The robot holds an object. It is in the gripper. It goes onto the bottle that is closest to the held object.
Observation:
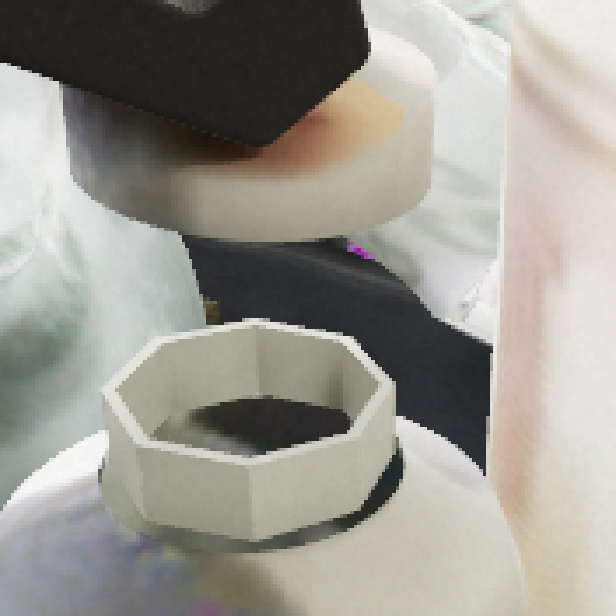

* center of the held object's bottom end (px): (258, 172)
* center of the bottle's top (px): (251, 386)
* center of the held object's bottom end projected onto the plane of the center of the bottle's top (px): (268, 354)
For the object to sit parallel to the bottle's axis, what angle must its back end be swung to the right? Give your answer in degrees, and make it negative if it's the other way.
-1
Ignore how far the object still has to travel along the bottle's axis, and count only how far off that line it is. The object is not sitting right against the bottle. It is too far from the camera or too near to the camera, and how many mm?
Too far from the camera, by 7 mm.
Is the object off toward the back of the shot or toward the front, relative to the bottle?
Toward the back
